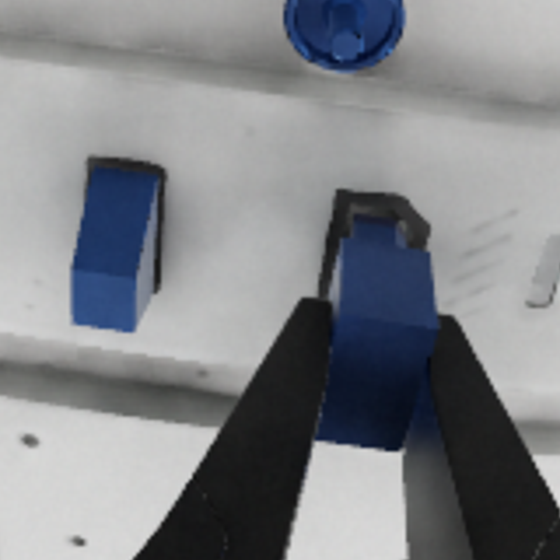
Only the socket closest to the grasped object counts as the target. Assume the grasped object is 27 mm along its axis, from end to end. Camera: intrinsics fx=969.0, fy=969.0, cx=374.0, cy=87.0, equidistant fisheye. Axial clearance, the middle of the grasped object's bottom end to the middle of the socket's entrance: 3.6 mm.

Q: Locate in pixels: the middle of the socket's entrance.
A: [373, 258]

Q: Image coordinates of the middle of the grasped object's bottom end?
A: [369, 265]

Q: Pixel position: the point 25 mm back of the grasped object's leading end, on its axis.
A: [371, 377]

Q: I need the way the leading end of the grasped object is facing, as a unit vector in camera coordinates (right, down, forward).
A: [-0.01, -0.40, 0.92]

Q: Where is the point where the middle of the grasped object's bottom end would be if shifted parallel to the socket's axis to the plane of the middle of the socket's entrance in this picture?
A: [368, 250]

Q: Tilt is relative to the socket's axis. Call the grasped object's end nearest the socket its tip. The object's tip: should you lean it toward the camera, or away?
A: toward

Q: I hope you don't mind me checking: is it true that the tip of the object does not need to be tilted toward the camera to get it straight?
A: No

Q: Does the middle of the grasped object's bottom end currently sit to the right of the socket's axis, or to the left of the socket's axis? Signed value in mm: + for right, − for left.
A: -0.6

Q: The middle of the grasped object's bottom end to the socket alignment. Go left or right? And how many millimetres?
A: right, 0.6 mm

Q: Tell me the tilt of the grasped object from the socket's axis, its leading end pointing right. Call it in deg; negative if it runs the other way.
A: 2

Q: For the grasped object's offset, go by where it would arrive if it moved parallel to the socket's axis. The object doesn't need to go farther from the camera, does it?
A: Yes, it does.

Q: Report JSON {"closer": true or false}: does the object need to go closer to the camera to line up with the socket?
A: {"closer": false}
